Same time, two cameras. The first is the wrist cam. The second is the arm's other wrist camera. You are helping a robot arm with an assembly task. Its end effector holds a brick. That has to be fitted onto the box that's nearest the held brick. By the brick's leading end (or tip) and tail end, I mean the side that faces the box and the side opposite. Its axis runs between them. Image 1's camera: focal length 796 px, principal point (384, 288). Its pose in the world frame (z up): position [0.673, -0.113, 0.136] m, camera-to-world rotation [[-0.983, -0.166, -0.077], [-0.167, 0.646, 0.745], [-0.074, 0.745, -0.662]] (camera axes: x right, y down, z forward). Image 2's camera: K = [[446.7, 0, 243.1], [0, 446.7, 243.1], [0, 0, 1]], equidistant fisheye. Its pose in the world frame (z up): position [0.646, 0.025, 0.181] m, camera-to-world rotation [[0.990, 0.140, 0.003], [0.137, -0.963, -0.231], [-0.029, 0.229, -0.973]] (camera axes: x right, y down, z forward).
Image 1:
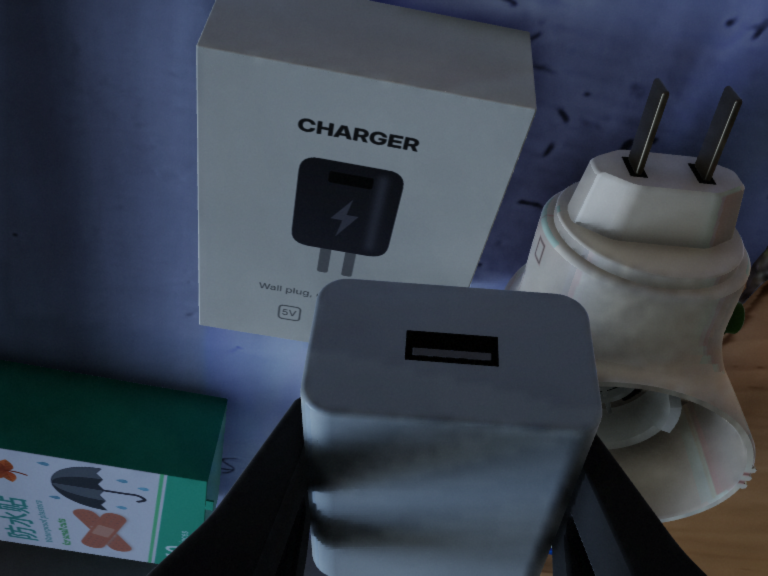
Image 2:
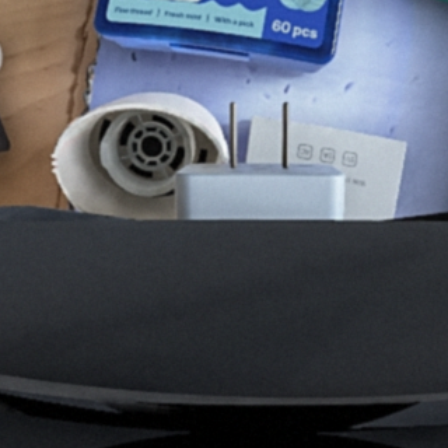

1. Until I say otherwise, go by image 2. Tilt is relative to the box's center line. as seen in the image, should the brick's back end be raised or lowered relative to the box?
it should be raised.
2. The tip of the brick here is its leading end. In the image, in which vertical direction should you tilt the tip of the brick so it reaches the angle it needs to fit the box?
Down
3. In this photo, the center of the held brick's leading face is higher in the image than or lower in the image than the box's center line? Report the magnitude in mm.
higher, 1.1 mm
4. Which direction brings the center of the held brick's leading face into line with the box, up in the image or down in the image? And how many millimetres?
down, 1.1 mm
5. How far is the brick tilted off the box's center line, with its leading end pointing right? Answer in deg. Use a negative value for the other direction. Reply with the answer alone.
0.0
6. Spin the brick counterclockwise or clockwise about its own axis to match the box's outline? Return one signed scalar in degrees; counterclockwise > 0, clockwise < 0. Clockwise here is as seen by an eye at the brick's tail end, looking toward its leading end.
-8.1
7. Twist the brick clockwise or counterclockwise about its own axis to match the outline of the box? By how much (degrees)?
clockwise, 8.1 deg
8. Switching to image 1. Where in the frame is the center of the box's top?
(341, 234)
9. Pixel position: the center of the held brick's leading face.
(439, 383)
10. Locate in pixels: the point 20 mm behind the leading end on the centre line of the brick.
(436, 489)
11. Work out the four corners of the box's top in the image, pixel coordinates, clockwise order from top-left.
(194, 43), (539, 108), (441, 365), (197, 325)
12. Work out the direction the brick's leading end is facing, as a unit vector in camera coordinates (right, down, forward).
[0.07, -0.71, 0.70]
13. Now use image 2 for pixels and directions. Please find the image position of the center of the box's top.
(315, 229)
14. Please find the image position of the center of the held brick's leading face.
(258, 247)
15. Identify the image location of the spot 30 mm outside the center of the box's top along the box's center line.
(328, 250)
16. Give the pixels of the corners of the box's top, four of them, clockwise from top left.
(251, 114), (407, 141), (368, 331), (223, 313)
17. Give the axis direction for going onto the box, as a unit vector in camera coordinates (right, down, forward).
[0.03, -0.23, 0.97]
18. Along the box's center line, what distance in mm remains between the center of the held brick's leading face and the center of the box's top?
32.3 mm
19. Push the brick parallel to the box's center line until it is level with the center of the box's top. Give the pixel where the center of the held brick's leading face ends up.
(258, 225)
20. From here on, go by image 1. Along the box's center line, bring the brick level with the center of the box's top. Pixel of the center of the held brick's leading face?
(444, 246)
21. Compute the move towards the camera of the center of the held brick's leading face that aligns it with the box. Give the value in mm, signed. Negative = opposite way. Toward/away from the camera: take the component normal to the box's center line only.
+0.6
